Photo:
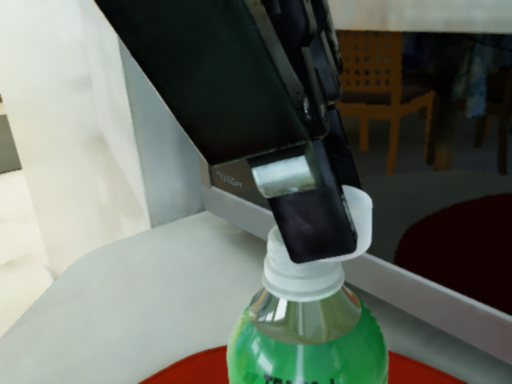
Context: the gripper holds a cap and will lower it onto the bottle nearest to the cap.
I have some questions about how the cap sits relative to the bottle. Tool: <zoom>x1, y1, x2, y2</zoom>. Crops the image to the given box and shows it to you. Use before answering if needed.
<zoom>230, 140, 420, 330</zoom>
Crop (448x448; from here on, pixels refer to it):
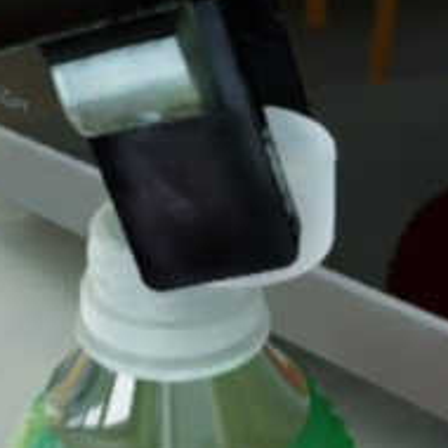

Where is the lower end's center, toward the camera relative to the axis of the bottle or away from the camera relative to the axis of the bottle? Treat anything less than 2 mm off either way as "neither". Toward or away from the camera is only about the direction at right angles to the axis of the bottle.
Toward

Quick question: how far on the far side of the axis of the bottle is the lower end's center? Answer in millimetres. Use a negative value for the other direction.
-12.8

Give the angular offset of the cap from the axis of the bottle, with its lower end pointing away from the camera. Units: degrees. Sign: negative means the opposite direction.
0.0
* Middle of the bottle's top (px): (168, 220)
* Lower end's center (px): (229, 237)
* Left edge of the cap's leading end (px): (127, 238)
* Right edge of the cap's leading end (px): (332, 237)
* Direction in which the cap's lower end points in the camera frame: [0.06, 0.92, 0.39]
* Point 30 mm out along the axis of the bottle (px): (160, 46)

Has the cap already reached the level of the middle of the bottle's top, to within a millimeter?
No
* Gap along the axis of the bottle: 3.6 mm
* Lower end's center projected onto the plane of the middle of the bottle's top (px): (229, 258)
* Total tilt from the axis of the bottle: 1.0°
